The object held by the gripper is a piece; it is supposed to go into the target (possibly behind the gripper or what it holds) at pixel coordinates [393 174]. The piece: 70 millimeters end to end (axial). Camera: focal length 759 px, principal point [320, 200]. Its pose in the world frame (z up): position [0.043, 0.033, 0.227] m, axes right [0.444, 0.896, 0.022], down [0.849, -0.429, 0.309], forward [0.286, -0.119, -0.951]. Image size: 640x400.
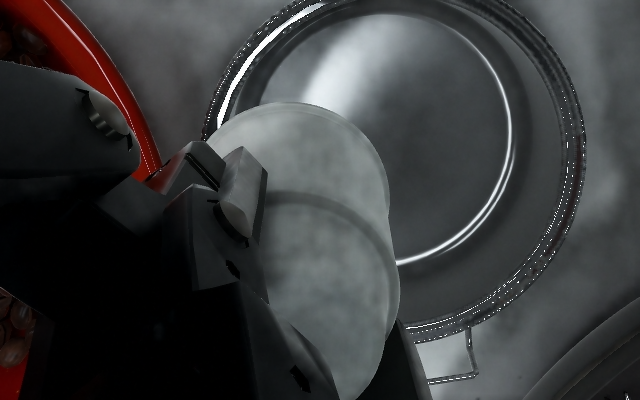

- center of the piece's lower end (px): [288, 200]
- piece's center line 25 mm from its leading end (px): [288, 240]
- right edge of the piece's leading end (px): [387, 182]
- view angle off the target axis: 17.4 degrees
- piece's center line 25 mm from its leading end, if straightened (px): [286, 238]
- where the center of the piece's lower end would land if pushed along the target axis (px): [290, 175]
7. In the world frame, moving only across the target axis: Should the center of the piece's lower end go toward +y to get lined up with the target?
yes
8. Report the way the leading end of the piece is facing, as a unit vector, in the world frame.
[-0.02, -0.01, -1.00]
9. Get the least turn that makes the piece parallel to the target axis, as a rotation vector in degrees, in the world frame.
[0, -1, 0]
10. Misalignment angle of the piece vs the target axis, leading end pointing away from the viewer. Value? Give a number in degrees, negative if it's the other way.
-0.8
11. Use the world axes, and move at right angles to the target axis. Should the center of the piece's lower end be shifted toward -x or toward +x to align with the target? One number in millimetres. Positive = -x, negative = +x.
-12
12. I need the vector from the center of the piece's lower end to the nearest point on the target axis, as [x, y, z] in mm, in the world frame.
[11.7, 23.8, 0.0]
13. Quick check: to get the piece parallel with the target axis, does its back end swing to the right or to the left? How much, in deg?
0.7 degrees left
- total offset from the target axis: 26 mm
